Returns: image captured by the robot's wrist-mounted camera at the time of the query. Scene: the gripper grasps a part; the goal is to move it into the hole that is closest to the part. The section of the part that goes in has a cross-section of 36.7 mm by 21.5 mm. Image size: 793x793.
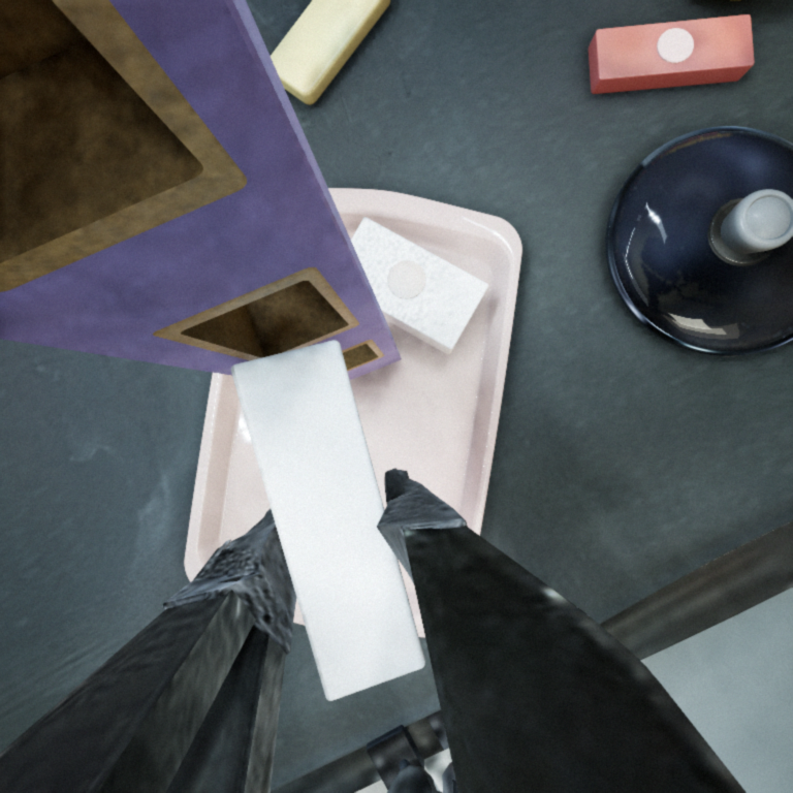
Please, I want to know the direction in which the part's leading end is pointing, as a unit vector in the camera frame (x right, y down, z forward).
[-0.25, -0.96, -0.07]
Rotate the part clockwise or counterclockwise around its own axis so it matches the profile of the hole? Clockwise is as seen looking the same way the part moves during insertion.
Counterclockwise
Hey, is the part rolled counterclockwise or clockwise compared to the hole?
Clockwise
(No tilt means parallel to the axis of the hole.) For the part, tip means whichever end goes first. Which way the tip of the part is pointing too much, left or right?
It points too much to the right.
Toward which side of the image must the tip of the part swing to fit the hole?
Left
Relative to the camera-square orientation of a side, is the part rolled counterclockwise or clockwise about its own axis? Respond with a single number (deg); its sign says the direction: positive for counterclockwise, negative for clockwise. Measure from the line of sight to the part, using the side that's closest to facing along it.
5
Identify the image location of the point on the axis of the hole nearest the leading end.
x=290, y=351
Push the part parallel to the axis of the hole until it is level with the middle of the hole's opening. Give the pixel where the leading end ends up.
x=286, y=335
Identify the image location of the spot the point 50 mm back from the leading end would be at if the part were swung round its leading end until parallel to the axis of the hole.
x=371, y=557
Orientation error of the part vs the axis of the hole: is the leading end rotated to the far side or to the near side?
Near side
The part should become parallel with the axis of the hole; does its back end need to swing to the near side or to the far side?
Near side
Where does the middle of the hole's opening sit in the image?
x=281, y=328
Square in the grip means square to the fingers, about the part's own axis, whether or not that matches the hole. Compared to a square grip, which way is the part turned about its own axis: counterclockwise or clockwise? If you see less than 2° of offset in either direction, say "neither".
Clockwise
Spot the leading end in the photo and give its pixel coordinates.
x=294, y=357
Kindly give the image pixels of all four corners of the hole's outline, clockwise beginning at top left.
x=177, y=333, x=307, y=278, x=349, y=325, x=266, y=359
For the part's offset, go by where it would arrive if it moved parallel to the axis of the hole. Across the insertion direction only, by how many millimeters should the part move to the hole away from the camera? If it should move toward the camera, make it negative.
-6.9 mm
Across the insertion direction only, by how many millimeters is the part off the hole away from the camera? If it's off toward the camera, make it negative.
+6.9 mm
